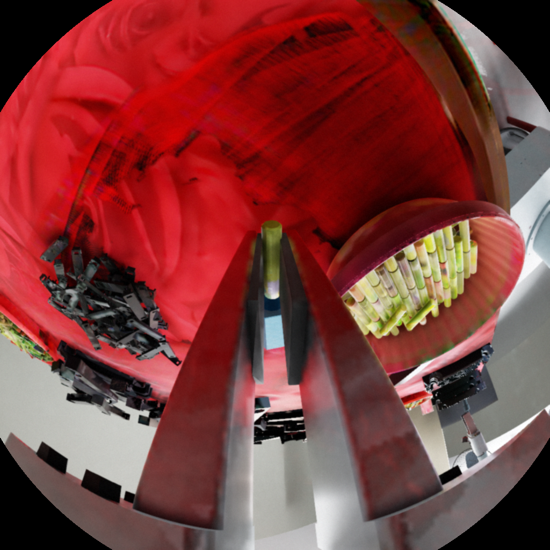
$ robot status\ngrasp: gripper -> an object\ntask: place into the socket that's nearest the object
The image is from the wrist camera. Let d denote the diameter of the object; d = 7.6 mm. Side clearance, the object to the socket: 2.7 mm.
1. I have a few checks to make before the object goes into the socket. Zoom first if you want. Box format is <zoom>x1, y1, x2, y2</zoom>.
<zoom>240, 250, 340, 350</zoom>
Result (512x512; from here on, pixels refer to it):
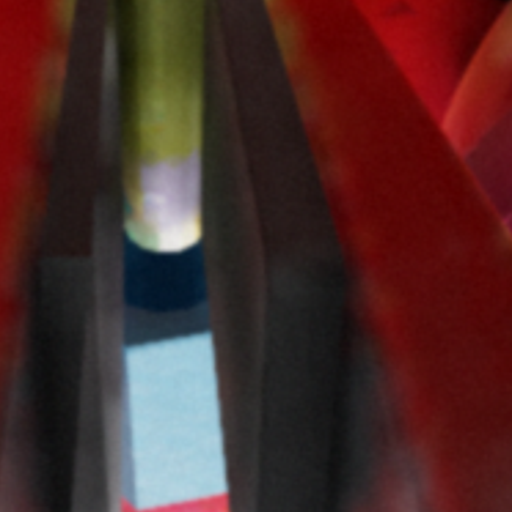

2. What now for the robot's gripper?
It's lined up and straight, so guide it straight in.
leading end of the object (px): (165, 226)
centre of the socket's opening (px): (163, 259)
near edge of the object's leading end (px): (165, 257)
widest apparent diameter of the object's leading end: 82 px
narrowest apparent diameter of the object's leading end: 60 px
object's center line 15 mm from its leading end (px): (163, 103)
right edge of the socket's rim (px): (230, 258)
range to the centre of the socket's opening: 11.0 cm
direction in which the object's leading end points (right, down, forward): [0.00, 0.74, 0.68]
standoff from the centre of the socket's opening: 7.1 mm
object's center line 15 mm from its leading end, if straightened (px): (163, 106)
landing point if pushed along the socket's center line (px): (165, 274)
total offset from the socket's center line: 1.9 mm
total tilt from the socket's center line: 1 degree
